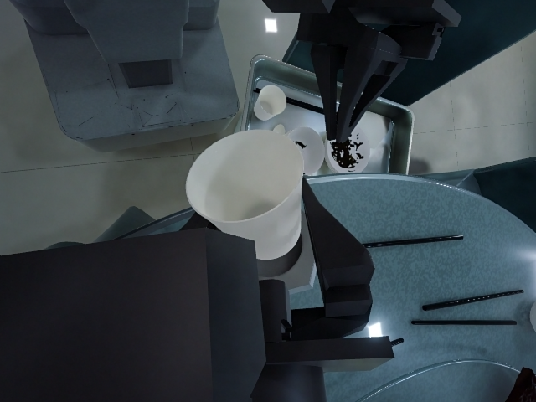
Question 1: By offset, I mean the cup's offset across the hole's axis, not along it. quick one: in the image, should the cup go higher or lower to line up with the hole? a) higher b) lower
b
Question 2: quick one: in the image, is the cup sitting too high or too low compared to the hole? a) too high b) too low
a
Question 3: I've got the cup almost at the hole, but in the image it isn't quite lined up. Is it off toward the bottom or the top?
top
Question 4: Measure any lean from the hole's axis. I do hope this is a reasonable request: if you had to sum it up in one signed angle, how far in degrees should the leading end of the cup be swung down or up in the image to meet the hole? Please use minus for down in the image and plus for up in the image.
+10°
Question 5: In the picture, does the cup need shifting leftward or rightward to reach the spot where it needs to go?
It needs shifting leftward.
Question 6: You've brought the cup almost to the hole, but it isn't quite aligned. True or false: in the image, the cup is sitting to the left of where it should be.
False
